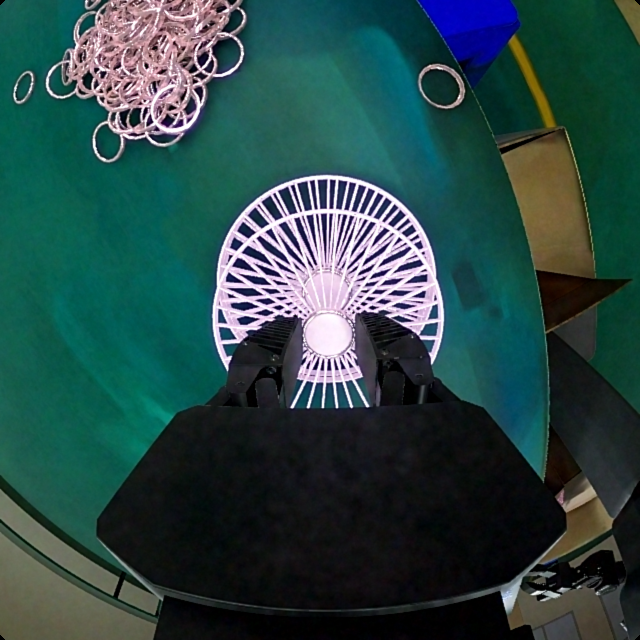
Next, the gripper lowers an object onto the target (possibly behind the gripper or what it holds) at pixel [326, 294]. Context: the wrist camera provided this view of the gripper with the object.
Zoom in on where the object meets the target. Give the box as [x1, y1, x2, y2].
[190, 160, 480, 450]
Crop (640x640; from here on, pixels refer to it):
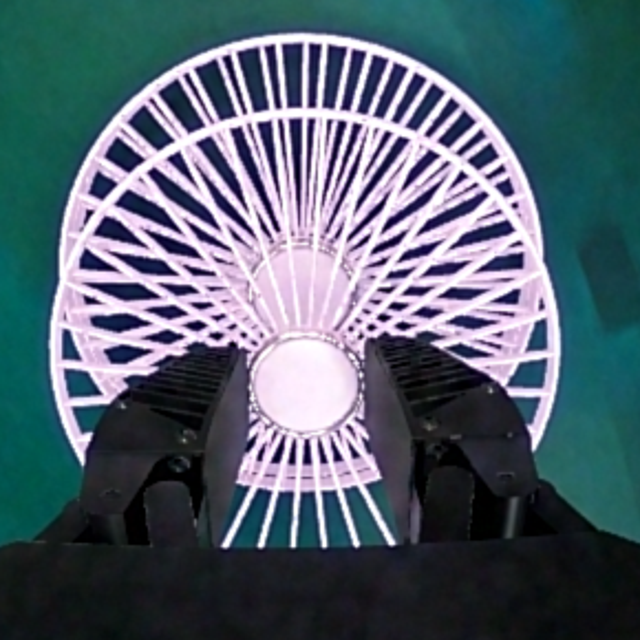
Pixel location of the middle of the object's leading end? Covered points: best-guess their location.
[305, 369]
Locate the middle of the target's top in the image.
[302, 295]
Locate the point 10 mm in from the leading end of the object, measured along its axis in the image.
[305, 384]
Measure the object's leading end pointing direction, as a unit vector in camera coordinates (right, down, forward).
[0.02, -0.35, 0.94]
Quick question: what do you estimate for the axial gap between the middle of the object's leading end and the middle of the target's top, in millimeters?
7.9
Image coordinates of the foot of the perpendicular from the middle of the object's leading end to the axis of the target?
[302, 306]
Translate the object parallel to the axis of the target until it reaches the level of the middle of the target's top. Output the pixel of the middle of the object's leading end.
[305, 357]
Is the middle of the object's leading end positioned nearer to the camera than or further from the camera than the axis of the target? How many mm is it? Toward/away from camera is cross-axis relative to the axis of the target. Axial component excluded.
18.8 mm further
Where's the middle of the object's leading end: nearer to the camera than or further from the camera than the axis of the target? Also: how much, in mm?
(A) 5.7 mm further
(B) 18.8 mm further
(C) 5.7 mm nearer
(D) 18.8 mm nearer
B
